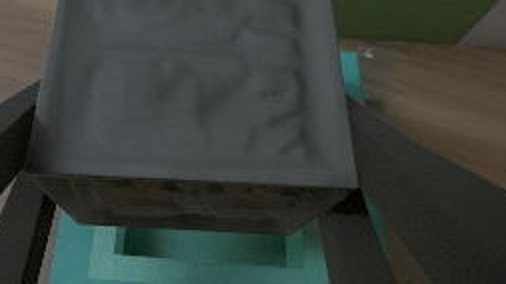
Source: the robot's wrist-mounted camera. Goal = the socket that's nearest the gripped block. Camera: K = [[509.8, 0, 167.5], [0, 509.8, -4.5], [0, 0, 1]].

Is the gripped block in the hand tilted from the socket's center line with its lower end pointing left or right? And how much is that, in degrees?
0 degrees
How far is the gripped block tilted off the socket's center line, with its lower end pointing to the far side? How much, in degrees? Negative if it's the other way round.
1
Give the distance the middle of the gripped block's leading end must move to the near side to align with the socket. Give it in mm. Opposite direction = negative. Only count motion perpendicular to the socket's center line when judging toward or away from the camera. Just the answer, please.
3
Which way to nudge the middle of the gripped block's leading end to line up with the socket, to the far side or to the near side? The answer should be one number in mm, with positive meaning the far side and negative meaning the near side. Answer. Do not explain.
-3
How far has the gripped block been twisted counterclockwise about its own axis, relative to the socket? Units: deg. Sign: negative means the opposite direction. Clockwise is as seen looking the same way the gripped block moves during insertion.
1
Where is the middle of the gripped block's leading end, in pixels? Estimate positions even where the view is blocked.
(187, 124)
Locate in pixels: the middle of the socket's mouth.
(210, 164)
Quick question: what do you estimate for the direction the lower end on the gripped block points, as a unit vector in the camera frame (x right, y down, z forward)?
[0.01, 0.54, 0.84]
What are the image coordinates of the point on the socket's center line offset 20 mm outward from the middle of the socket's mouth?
(214, 145)
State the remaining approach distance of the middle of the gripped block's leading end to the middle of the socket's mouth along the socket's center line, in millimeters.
26 mm
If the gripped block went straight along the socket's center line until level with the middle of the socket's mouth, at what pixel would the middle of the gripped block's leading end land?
(185, 151)
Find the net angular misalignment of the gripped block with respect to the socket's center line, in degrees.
1
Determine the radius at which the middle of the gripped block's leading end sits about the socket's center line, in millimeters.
9
